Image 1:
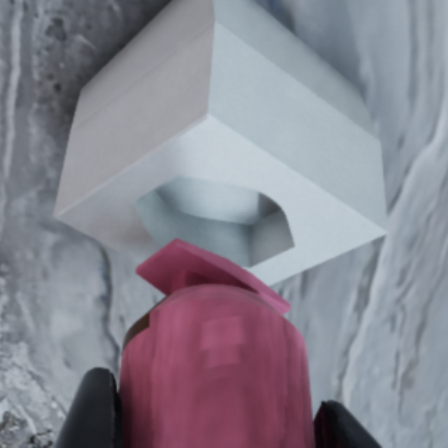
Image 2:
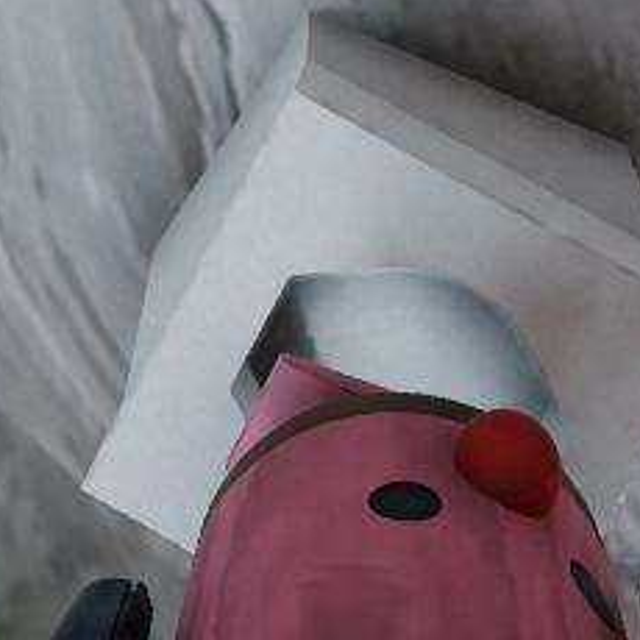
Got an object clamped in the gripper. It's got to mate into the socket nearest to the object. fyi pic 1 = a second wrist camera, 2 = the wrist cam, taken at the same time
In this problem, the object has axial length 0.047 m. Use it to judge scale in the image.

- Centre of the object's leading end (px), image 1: (214, 281)
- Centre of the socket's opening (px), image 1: (215, 224)
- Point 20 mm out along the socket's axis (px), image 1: (209, 313)
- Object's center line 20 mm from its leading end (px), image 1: (213, 372)
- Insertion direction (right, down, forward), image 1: [0.11, -0.79, 0.61]
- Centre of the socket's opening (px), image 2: (400, 411)
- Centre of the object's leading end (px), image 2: (398, 471)
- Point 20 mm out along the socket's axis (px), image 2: (405, 503)
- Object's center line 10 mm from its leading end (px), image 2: (399, 540)
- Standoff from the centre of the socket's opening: 13.2 mm
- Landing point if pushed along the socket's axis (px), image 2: (395, 414)
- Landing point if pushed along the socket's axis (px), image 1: (217, 224)
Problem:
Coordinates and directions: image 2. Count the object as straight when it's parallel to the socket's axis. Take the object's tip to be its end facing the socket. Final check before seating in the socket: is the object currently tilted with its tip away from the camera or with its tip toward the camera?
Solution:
It is tilted with its tip 7.8° toward the camera.
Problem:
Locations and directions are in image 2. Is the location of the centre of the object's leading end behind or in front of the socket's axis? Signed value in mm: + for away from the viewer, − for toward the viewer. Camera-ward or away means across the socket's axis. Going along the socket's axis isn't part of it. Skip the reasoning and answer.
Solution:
0.3
